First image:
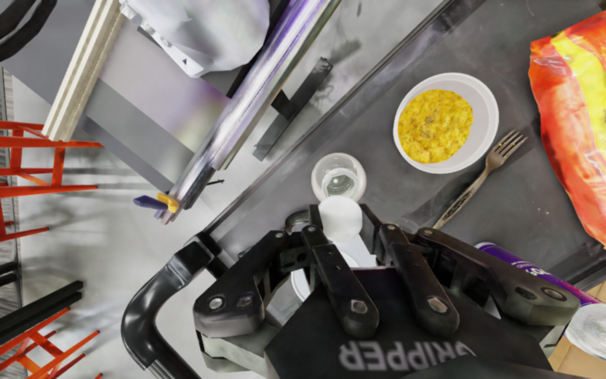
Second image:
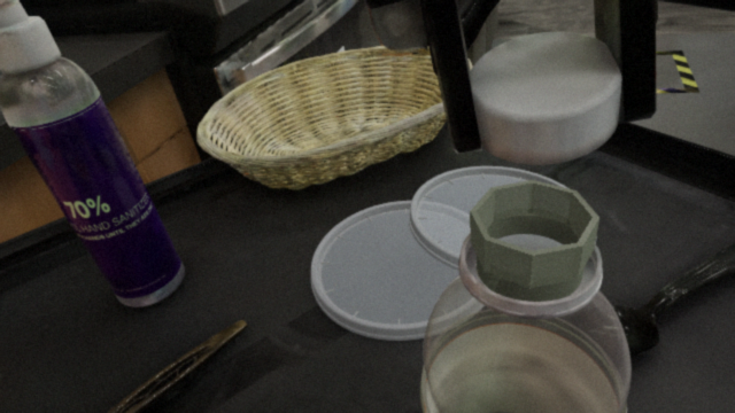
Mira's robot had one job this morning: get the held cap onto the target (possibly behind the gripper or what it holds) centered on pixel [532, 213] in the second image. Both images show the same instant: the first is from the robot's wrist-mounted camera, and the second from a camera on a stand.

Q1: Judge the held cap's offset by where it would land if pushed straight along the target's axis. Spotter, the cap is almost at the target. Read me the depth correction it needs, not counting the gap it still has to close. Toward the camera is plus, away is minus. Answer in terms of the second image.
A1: +19.8 mm

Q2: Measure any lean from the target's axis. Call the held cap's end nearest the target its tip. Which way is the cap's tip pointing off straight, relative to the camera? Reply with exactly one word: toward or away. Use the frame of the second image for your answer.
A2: away

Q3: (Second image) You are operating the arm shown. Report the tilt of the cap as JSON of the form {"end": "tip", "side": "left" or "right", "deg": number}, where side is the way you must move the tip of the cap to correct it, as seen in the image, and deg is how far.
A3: {"end": "tip", "side": "left", "deg": 4}

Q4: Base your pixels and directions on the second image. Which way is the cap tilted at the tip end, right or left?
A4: Right

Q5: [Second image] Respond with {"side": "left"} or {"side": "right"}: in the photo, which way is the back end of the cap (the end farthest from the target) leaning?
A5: {"side": "left"}
